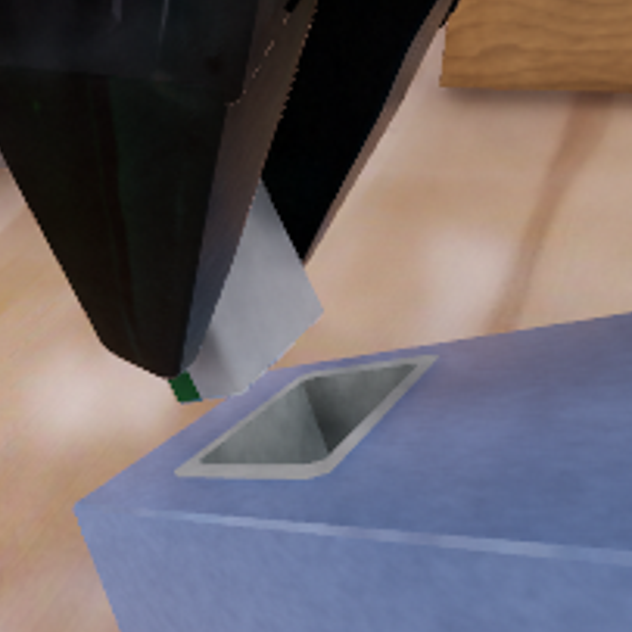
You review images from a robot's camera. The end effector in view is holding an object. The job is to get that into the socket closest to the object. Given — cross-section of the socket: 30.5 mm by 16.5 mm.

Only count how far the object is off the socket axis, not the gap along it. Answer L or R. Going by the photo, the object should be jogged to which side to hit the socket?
R
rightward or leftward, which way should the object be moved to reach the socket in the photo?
rightward
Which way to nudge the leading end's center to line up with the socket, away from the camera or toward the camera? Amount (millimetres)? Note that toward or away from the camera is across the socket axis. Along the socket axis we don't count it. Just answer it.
Toward, 3.0 mm
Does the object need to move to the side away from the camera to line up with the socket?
No
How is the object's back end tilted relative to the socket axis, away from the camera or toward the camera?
Toward
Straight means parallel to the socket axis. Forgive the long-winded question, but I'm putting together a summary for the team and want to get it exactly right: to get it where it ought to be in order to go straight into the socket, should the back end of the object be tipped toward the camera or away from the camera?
Away
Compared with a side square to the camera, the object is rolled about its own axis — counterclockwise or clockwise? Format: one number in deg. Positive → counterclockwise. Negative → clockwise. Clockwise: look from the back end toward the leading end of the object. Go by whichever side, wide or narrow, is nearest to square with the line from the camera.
-35.9
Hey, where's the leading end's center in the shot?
(255, 359)
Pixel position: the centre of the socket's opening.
(311, 411)
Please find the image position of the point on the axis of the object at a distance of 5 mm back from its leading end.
(239, 326)
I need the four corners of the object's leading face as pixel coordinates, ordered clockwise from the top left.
(174, 408), (262, 331), (329, 313), (245, 397)
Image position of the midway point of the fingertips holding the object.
(215, 310)
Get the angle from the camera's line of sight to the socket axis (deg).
72.6°
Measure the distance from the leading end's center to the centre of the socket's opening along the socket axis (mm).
8.1 mm
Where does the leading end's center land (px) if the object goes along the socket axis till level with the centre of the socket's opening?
(276, 414)
